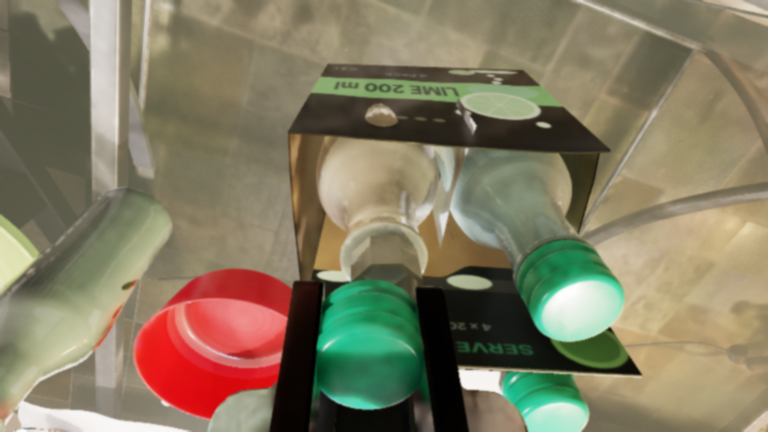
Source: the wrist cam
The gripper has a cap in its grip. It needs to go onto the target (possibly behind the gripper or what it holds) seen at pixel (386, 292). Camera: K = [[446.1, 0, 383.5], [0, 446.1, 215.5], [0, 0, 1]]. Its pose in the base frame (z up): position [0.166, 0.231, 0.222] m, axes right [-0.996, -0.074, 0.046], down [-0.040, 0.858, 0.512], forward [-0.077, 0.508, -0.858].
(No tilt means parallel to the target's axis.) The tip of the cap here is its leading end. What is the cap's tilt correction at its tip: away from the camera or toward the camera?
The tip needs 3° toward the camera.
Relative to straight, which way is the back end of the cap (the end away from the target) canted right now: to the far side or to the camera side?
Camera side
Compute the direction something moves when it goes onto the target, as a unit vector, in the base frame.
[0.00, 0.00, -1.00]
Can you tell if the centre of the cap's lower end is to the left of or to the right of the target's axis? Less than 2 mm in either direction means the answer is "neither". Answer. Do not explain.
left
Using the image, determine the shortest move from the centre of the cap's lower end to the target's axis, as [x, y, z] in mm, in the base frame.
[-4.8, -0.6, 0.0]
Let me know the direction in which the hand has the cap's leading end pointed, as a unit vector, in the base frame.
[-0.01, 0.06, -1.00]
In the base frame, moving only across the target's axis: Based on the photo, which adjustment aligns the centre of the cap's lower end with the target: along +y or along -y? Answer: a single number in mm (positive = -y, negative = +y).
1
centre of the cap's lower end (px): (369, 320)
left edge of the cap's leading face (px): (317, 323)
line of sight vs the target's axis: 41°
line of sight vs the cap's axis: 41°
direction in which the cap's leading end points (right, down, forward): [-0.04, -0.46, 0.89]
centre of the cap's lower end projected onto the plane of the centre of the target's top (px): (368, 293)
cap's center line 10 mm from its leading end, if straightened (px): (369, 352)
